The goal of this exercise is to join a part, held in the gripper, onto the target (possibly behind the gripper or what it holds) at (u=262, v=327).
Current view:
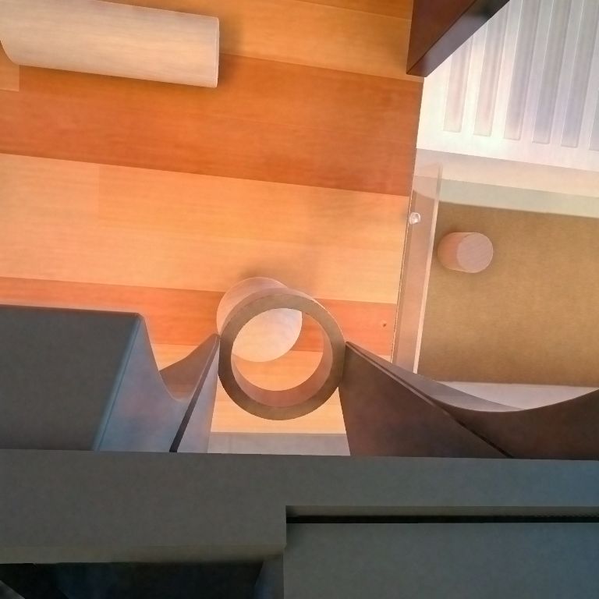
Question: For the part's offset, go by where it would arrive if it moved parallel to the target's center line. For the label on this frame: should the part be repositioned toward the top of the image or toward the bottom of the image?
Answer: Bottom
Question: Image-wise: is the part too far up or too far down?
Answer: Too far up
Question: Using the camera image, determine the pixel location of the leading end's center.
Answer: x=278, y=346
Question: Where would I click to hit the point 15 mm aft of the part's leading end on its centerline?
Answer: x=282, y=358
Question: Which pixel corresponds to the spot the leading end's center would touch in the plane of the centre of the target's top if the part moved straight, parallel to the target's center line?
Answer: x=268, y=321
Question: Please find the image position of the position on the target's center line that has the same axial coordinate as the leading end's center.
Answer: x=269, y=353
